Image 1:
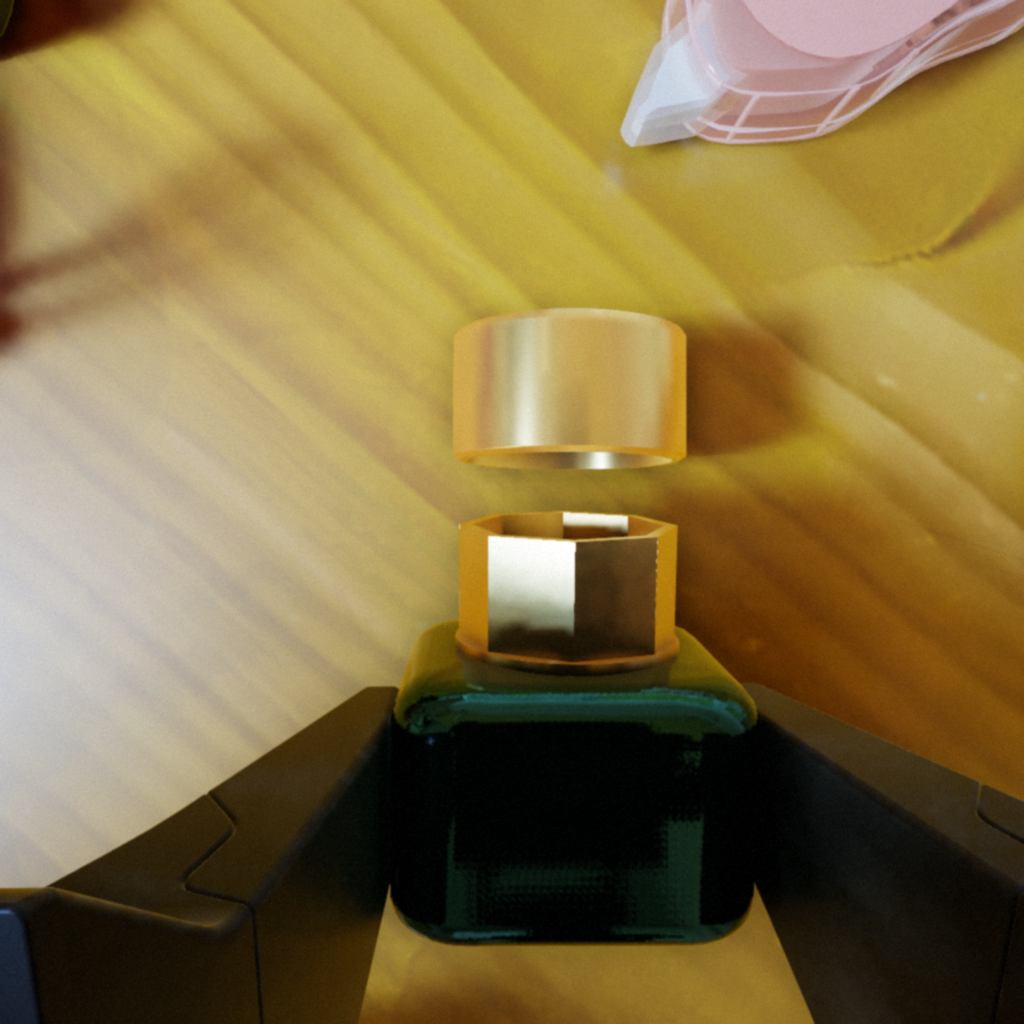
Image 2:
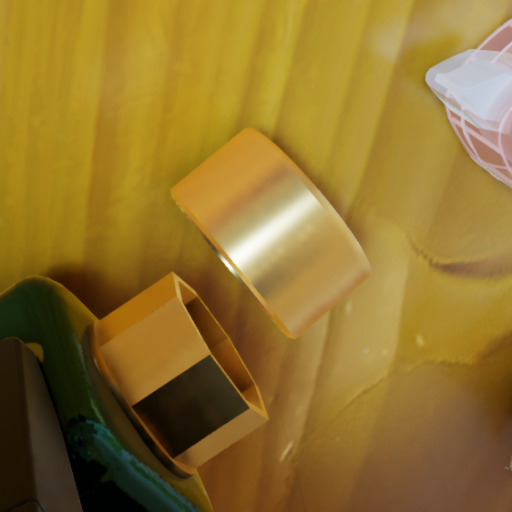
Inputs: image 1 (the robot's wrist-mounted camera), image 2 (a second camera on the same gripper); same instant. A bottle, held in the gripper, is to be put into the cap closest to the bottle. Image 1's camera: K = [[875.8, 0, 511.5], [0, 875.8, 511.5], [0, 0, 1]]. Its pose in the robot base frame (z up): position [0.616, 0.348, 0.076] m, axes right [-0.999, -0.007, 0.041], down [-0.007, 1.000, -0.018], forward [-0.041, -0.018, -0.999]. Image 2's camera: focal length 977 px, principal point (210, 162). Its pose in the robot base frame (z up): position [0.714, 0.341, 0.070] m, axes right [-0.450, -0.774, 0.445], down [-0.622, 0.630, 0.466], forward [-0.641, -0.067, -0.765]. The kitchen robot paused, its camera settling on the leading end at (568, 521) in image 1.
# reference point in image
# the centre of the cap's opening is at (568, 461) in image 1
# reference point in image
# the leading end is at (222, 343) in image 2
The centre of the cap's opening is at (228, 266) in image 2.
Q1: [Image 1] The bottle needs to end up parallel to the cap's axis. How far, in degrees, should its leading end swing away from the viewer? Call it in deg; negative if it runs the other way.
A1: 7

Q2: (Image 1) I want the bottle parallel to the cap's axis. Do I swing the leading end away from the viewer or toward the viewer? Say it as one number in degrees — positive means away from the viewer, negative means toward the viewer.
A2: 7

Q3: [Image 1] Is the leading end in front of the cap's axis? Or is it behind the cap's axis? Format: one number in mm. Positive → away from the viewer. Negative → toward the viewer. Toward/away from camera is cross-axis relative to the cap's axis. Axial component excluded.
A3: -12.6

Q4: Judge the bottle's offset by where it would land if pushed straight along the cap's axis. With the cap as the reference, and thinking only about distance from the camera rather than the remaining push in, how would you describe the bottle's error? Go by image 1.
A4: Closer to the camera than the target
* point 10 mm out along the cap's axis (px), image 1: (568, 537)
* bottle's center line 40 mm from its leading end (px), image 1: (561, 847)
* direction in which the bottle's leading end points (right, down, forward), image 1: [0.02, -0.99, -0.10]
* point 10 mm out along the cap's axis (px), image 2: (179, 307)
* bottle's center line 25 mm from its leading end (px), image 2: (81, 439)
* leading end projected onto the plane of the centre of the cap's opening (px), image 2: (264, 307)
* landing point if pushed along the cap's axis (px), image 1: (568, 452)

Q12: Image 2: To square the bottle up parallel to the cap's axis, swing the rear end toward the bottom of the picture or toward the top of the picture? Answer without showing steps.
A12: down

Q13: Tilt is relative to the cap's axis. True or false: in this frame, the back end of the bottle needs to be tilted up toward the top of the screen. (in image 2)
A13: False
